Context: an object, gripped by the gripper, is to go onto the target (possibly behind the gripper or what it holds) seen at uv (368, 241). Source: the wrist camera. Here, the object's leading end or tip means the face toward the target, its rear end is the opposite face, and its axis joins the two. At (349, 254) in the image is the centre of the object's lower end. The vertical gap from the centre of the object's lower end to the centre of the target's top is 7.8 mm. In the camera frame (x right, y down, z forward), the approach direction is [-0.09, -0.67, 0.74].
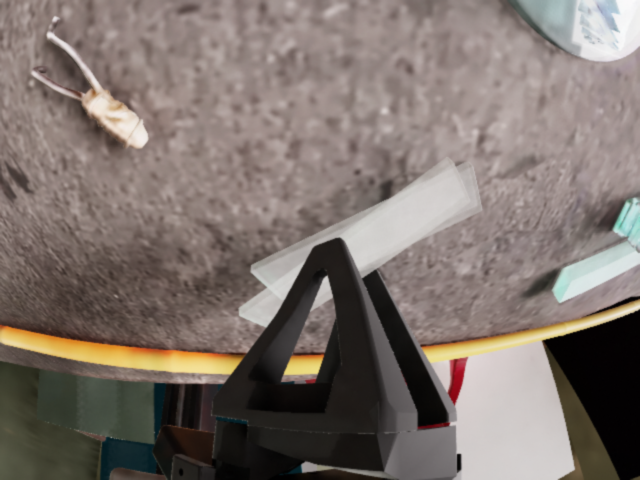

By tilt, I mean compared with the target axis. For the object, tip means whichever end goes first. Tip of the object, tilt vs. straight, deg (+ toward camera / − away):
4°
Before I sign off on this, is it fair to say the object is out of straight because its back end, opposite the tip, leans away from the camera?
Yes
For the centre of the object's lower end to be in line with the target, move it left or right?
right
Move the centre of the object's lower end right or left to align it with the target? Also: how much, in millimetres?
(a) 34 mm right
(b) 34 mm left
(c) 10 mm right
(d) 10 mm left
c
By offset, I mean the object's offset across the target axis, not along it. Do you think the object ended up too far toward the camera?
Yes
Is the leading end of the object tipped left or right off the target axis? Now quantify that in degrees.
left, 8°
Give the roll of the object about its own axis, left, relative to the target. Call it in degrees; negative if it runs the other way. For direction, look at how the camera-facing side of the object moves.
+9
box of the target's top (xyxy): [248, 164, 483, 301]
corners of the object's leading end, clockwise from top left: (237, 308), (447, 155), (465, 196), (276, 325)
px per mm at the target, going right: 2.1
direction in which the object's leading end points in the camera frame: [-0.24, -0.67, 0.70]
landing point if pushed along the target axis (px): (346, 243)
